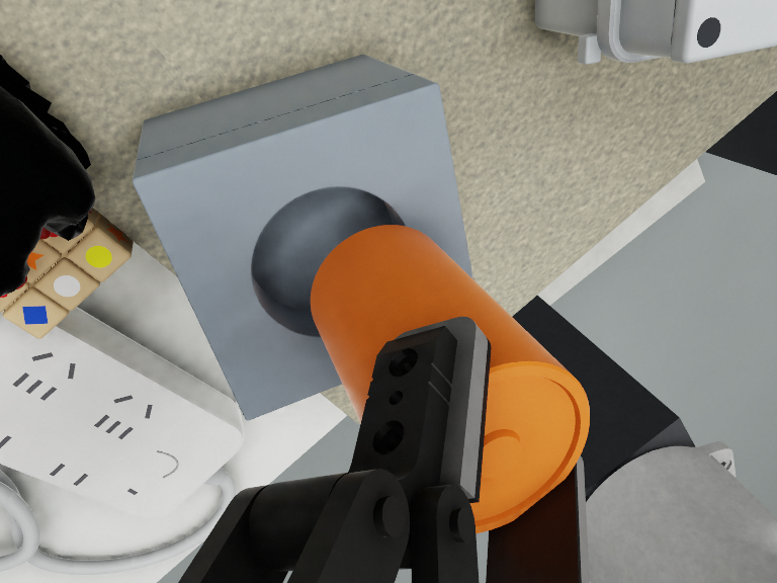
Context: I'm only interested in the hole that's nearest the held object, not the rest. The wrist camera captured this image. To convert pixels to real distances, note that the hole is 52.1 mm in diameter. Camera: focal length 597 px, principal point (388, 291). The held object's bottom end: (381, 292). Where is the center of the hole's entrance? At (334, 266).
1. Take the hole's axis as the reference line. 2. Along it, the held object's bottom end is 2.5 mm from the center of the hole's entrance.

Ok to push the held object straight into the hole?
Not yet. Move the held object 15 mm left and 11 mm up in the image. Then push it straight in.
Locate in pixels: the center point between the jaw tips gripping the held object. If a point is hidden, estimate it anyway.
(491, 415)
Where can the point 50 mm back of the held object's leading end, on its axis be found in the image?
(441, 377)
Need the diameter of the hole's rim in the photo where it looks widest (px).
164 px
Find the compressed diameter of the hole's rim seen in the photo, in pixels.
145 px
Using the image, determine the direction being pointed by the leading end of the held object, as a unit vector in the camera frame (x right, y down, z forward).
[-0.33, -0.45, 0.83]
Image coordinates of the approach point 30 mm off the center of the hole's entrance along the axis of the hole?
(359, 310)
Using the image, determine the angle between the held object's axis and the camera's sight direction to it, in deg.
33.2°
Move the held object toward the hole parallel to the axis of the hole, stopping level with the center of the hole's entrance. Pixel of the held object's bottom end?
(379, 289)
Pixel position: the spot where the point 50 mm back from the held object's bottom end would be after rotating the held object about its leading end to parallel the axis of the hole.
(438, 376)
